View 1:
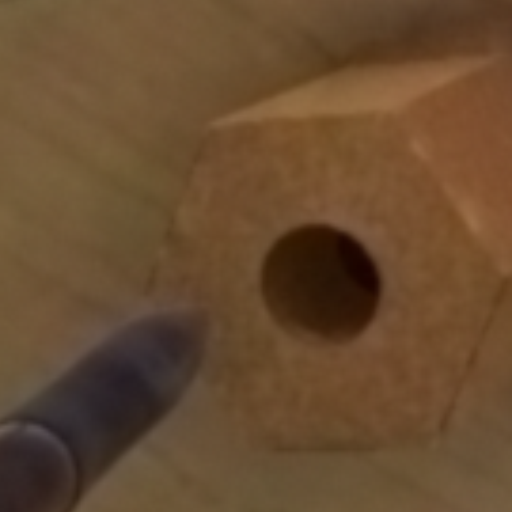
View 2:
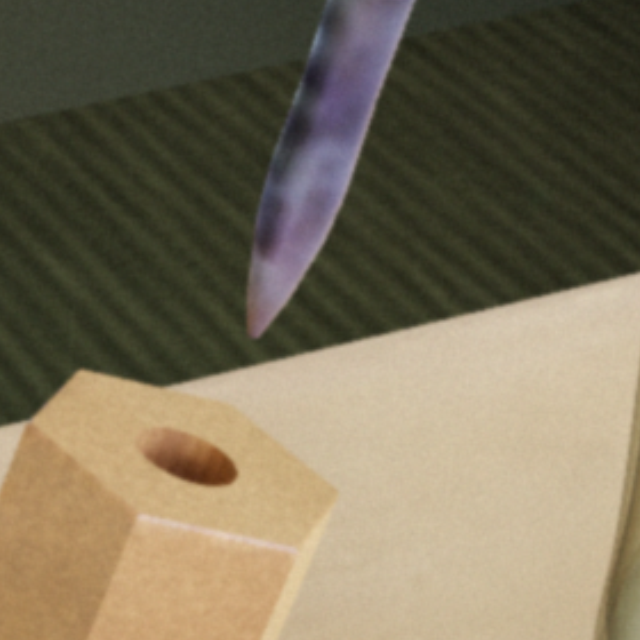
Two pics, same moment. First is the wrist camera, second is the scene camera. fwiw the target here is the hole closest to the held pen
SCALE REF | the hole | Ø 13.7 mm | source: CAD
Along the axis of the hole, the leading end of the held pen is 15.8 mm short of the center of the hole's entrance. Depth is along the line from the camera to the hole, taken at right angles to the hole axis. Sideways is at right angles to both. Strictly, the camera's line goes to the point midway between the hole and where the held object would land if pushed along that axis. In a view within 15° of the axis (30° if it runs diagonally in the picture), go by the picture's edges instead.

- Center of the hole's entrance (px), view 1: [319, 286]
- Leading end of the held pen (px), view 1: [203, 313]
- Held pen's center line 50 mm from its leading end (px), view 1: [26, 472]
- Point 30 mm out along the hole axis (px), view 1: [205, 357]
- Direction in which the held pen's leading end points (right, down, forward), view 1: [0.28, -0.23, 0.93]
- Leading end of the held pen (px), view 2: [253, 335]
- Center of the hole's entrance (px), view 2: [186, 456]
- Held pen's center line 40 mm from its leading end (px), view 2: [351, 55]
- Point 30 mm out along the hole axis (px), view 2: [272, 246]
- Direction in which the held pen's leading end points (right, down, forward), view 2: [-0.28, 0.83, 0.48]
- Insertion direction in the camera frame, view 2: [-0.34, 0.86, 0.38]
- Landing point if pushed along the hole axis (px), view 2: [208, 443]
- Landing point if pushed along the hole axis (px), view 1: [263, 278]
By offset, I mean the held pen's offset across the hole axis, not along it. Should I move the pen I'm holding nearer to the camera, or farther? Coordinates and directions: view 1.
I should move it nearer.
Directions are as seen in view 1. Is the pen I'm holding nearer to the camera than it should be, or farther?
It's farther than it should be.
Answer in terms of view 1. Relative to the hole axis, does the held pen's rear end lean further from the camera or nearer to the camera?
Nearer
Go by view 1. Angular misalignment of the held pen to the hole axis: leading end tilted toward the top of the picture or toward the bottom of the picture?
Up
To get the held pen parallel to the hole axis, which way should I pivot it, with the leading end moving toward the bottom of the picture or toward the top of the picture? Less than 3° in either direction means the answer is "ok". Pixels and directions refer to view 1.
Down
